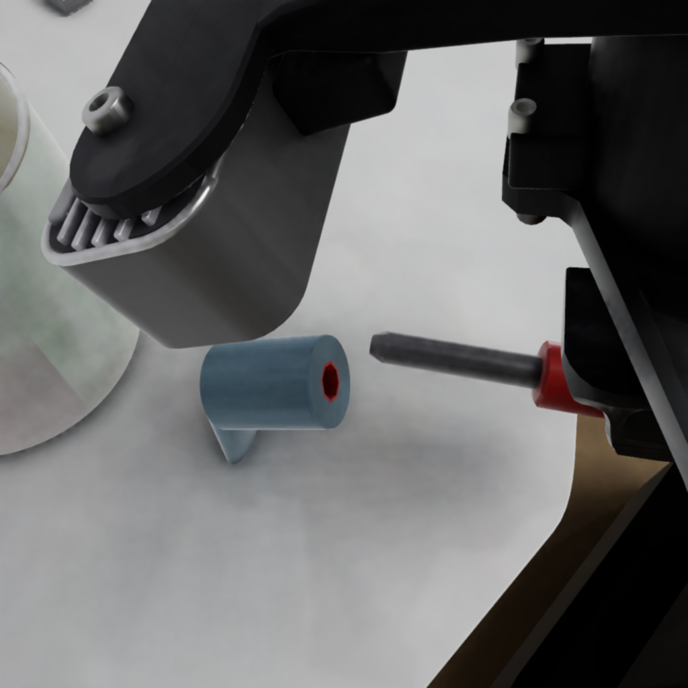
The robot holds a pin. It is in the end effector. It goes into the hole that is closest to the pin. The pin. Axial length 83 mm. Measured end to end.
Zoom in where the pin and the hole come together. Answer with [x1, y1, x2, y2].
[300, 230, 510, 440]
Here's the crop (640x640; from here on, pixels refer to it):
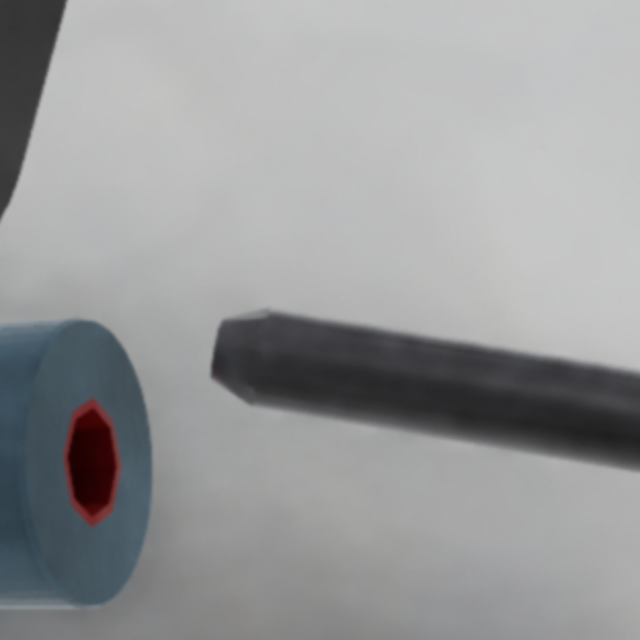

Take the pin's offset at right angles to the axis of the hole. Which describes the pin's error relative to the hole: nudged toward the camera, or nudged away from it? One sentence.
It's nudged away from the camera.

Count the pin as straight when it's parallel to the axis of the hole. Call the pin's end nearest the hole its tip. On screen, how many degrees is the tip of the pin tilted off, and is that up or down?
12°, up

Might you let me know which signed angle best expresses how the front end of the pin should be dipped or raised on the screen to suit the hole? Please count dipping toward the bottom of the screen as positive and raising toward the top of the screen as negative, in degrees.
+12°

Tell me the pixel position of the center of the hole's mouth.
(92, 462)

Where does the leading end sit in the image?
(214, 349)

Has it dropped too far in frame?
No

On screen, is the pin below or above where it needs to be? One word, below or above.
above

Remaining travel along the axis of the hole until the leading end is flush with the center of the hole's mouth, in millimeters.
11 mm

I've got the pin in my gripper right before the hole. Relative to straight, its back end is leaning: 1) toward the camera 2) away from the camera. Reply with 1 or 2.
2

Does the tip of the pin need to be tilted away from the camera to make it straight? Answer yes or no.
yes

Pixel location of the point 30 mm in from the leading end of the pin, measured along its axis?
(567, 408)

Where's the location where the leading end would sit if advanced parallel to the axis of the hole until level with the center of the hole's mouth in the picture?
(94, 355)
